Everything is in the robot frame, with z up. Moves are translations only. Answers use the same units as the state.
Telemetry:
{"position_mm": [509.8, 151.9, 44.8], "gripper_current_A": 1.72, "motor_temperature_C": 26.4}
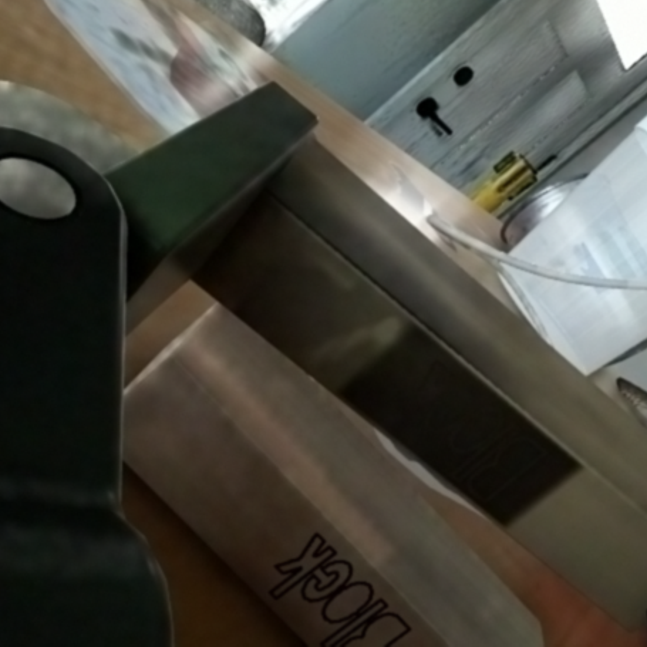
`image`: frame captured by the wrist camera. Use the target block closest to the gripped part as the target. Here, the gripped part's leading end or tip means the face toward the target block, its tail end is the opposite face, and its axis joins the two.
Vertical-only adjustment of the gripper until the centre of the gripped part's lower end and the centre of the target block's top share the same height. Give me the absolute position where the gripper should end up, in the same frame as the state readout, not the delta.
[509.8, 151.9, 29.7]
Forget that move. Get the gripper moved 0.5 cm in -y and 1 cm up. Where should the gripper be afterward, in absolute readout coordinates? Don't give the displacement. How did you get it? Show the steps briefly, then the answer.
Now at [509.8, 151.9, 44.8]
Move by [0.0, -5.0, 10.0]
x: 509.8 + 0.0 = 509.8
y: 151.9 - 5.0 = 146.9
z: 44.8 + 10.0 = 54.8
So: [509.8, 146.9, 54.8]
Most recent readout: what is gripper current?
1.72 A
